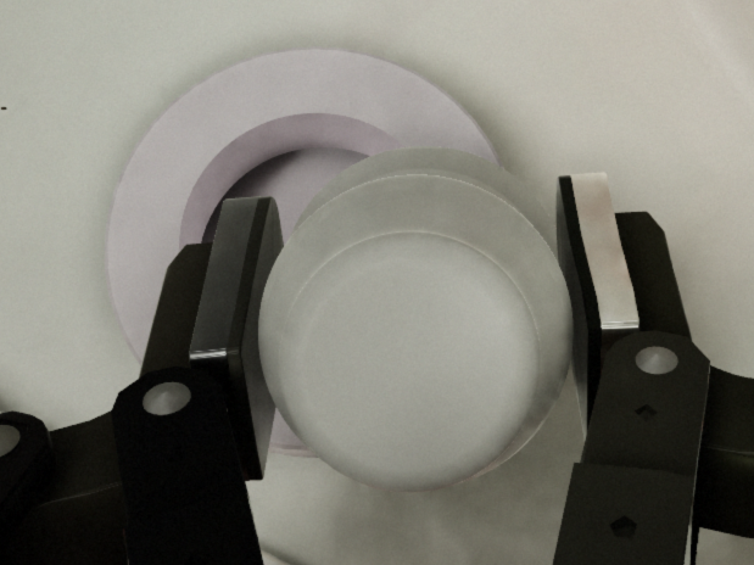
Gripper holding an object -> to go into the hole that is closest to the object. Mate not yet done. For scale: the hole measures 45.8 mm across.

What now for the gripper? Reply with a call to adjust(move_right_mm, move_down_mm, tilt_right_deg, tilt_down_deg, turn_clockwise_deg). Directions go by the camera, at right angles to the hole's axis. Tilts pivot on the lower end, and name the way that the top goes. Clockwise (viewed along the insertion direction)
adjust(-19.0, -12.1, 2, -16, 0)
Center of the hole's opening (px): [314, 240]
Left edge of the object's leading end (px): [280, 287]
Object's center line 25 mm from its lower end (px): [420, 310]
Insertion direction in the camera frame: [-0.08, 0.25, 0.96]
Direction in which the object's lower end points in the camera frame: [-0.04, -0.03, 1.00]
